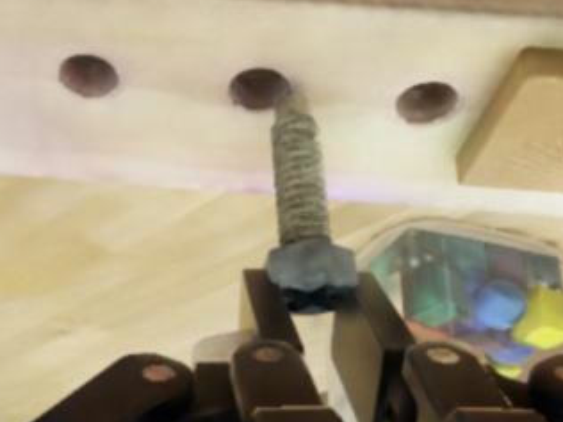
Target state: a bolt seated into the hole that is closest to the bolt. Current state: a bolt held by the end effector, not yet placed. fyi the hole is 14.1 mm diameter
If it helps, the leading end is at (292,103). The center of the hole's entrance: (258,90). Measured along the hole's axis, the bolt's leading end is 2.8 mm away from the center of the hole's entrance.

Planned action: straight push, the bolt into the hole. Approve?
Not yet. Tilt the bolt's rear end 4 deg left and 3 deg toward the camera, pivoting on its leading end. Shift the bolt 8.0 mm left and 2.1 mm toward the camera. Then guide it straight in.
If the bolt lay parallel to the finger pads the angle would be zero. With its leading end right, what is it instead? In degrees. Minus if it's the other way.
0
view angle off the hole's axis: 48 deg
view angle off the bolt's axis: 52 deg
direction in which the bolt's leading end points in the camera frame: [0.00, -0.92, 0.40]
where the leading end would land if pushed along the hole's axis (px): (292,94)
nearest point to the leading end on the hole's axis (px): (258,99)
